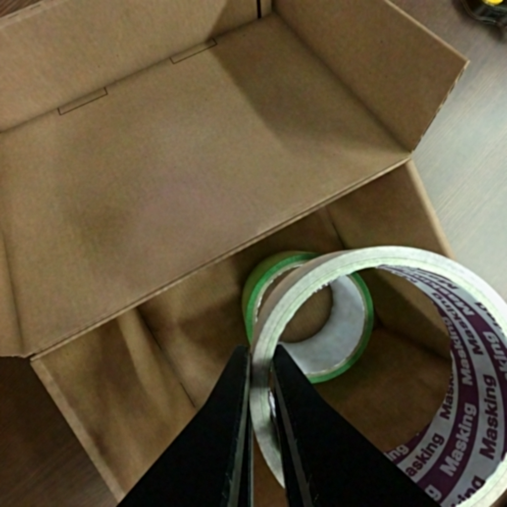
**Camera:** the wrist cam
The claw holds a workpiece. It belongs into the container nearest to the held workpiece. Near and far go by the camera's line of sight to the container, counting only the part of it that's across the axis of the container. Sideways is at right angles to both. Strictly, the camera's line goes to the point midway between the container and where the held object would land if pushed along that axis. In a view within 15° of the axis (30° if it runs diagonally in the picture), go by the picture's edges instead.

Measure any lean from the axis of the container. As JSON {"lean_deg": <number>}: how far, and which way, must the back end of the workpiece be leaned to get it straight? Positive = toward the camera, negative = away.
{"lean_deg": -7}
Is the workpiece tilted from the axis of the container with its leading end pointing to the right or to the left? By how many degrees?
Right, 2°
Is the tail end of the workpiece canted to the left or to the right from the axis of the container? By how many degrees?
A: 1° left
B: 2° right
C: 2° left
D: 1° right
C
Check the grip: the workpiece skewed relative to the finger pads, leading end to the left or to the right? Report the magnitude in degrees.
0°
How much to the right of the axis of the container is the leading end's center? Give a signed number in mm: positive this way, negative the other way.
26.2
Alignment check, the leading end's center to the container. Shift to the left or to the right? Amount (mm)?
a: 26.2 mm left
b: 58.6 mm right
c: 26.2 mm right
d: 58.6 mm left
a
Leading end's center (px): (358, 358)
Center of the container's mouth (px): (296, 376)
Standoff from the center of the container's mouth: 13.2 mm
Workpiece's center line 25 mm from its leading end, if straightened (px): (401, 396)
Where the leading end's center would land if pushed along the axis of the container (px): (343, 344)
